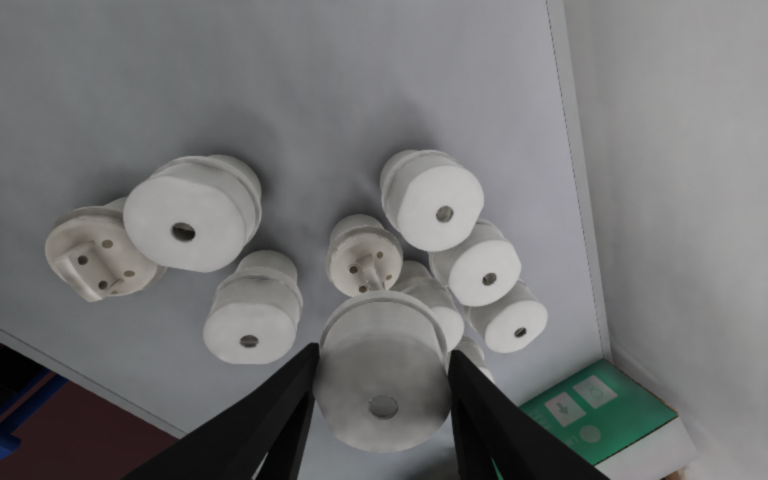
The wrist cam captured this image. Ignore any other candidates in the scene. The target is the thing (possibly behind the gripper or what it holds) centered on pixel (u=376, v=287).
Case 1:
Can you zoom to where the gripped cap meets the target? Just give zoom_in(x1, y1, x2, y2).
zoom_in(250, 230, 490, 470)
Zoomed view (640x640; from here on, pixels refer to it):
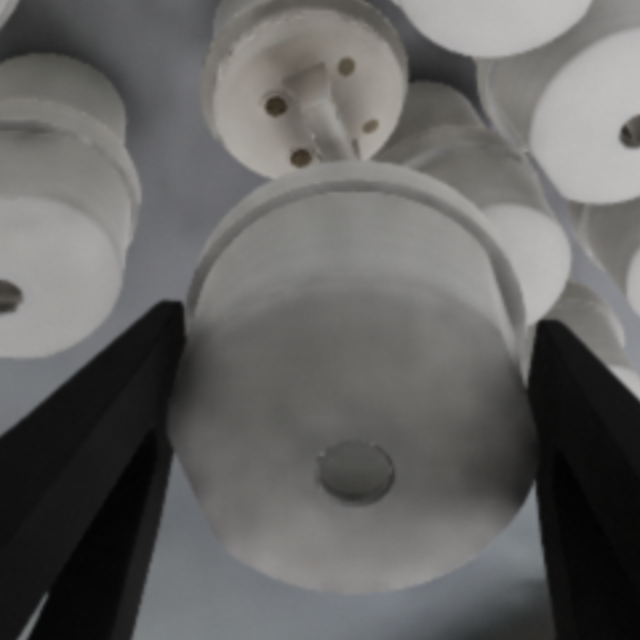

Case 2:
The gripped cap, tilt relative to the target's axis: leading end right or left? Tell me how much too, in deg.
8 degrees right

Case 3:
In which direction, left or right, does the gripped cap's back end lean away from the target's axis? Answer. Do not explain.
left

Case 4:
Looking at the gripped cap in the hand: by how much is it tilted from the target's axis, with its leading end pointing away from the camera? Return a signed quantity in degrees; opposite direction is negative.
+15

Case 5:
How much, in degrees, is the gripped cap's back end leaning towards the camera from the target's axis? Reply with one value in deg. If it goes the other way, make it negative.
+15
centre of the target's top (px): [336, 153]
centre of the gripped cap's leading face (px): [355, 311]
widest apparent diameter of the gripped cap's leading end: 328 px
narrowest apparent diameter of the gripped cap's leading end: 288 px
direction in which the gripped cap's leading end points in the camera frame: [0.00, -0.24, 0.97]
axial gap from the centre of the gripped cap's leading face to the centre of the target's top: 41 mm
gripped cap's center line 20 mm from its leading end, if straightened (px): [385, 427]
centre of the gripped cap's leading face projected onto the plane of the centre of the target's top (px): [315, 155]
